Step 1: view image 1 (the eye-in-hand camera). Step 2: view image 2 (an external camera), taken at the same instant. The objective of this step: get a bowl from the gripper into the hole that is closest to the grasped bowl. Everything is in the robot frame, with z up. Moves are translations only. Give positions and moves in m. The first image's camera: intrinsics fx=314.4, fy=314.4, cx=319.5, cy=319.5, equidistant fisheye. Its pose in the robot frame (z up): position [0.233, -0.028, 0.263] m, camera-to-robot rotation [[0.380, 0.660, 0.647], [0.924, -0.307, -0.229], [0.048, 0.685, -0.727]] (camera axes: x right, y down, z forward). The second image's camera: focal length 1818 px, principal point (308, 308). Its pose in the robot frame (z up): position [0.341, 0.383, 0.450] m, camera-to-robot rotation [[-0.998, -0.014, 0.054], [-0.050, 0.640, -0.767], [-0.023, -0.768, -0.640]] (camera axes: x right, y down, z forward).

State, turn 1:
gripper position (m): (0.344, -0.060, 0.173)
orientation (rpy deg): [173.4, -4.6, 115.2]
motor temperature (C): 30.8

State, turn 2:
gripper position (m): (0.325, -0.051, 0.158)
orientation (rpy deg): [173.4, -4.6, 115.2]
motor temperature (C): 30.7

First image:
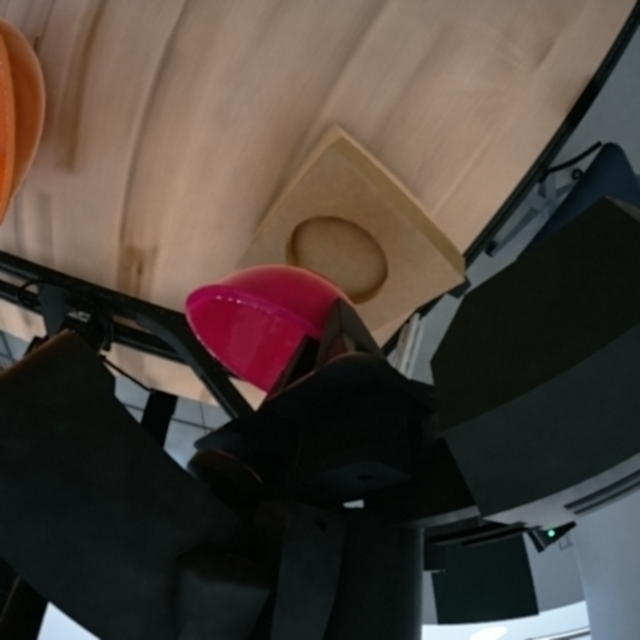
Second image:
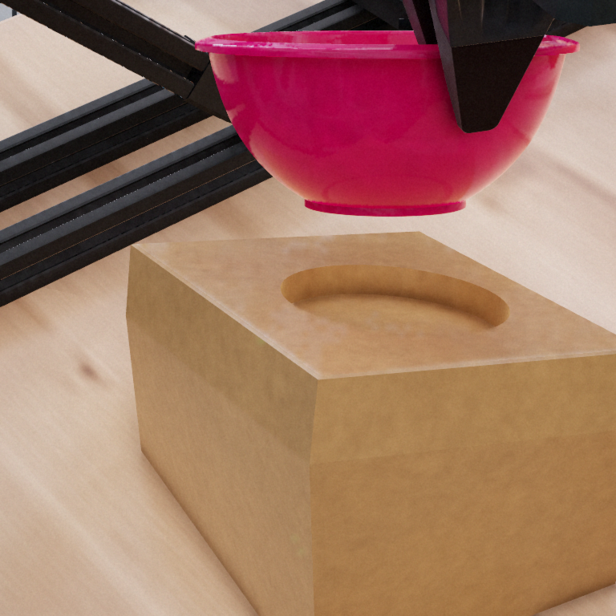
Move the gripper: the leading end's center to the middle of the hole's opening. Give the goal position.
(0.321, -0.033, 0.136)

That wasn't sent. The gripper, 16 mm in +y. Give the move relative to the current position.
(0.000, 0.016, 0.000)
